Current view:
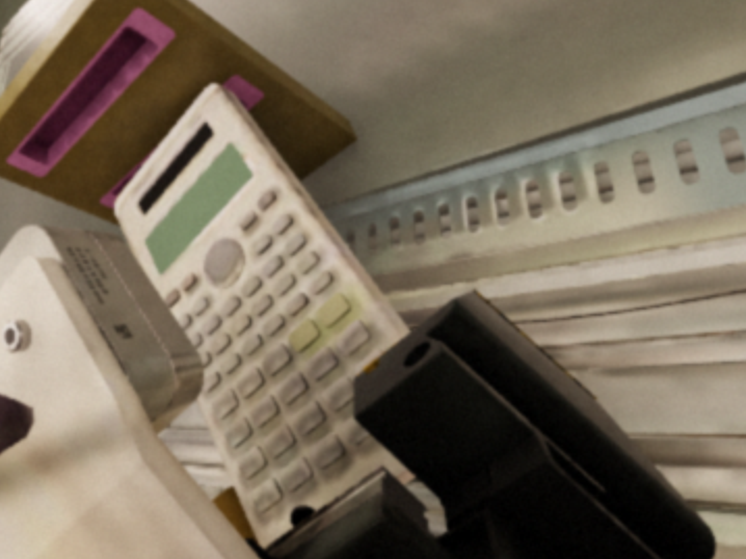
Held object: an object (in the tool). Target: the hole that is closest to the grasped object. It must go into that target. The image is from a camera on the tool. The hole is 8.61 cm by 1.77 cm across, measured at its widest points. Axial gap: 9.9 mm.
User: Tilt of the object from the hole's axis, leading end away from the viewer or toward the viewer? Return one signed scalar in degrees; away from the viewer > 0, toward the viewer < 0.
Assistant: 4
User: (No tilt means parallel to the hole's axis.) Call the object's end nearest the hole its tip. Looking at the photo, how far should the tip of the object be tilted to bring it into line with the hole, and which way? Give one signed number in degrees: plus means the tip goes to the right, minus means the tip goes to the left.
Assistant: 13°
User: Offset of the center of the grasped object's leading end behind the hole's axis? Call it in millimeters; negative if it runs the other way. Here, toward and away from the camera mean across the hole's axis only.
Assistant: -14
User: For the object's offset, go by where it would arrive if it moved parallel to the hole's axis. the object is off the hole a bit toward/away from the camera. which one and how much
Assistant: toward, 14 mm
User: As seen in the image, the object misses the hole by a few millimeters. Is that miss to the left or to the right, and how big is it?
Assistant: To the left, 4 mm
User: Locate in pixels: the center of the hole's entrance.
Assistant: (175, 152)
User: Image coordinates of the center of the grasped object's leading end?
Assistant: (167, 148)
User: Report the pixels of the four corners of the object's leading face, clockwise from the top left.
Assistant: (208, 81), (226, 92), (131, 207), (112, 200)
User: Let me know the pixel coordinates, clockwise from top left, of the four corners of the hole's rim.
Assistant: (110, 193), (223, 88), (249, 105), (135, 205)
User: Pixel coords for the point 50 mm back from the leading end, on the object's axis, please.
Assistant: (207, 219)
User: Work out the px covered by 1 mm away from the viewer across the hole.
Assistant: 1.4
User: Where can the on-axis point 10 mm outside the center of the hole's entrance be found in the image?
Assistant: (178, 166)
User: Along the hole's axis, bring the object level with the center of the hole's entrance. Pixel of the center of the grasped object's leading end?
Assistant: (164, 134)
